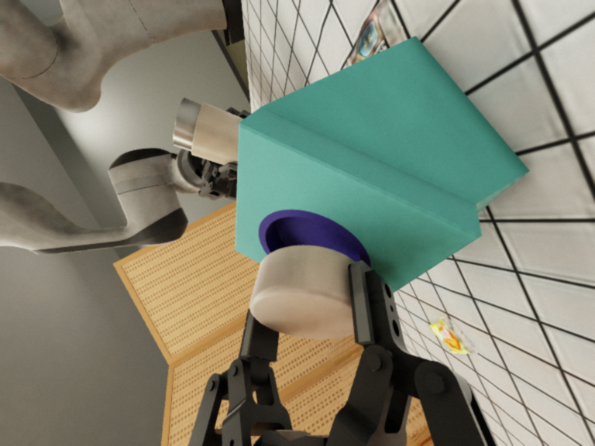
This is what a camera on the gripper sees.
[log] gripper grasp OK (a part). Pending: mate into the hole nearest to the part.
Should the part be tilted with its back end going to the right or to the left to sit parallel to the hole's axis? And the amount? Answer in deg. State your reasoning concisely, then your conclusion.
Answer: Leading end at (310, 277)
20 mm back along its center line: (307, 308)
If it were straight, that would be at (297, 306)
The difference has a component of 9.5 px to the right
At about 1.81 px/mm, that's 9.5 / 1.81 = 5.2 mm
Its back end leans asin(5.2 / 20) = 15° that way, so its leading end points to the left
Answer: 15° left

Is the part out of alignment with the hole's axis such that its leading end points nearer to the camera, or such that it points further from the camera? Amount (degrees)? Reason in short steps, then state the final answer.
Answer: Leading end at (310, 277)
20 mm back along its center line: (307, 308)
If it were straight, that would be at (297, 306)
The difference has a component of 0.9 px nearer to the camera
At about 0.69 px/mm, that's 0.9 / 0.69 = 1.3 mm
Its back end leans asin(1.3 / 20) = 4° that way, so its leading end points further from the camera
Answer: 4° further
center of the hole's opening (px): (310, 254)
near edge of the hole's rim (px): (323, 223)
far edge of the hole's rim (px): (301, 277)
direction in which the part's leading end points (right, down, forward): [0.12, -0.71, 0.69]
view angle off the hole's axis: 56°
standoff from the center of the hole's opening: 15.2 mm
